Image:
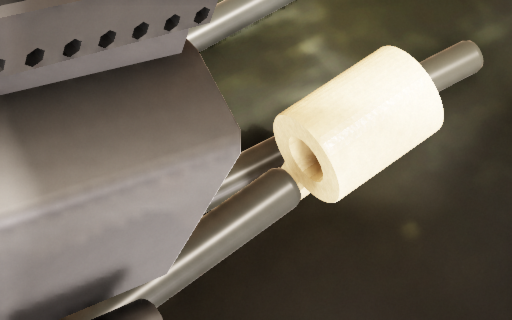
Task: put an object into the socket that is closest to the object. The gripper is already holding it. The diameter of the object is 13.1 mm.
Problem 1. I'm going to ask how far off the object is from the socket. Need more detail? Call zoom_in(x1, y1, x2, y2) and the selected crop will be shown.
zoom_in(160, 80, 350, 270)
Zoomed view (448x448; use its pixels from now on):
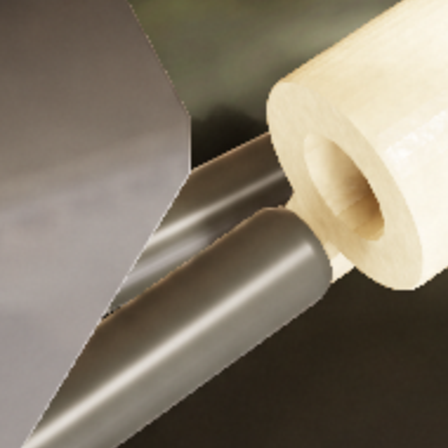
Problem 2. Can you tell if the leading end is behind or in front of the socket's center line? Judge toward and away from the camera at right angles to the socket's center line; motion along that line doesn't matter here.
behind
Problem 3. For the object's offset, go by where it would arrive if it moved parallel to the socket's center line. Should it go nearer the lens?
Yes
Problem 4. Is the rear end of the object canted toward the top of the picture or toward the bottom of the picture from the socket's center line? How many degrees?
down, 1°
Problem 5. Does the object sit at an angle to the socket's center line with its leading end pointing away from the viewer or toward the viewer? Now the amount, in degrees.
away, 1°
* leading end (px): [302, 245]
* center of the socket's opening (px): [343, 187]
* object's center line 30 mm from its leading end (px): [112, 380]
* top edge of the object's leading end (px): [272, 203]
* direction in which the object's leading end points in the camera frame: [0.77, -0.53, 0.36]
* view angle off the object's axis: 68°
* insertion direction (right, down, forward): [0.78, -0.52, 0.33]
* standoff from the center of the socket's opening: 8.3 mm
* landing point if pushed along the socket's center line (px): [353, 210]
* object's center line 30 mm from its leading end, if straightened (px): [108, 378]
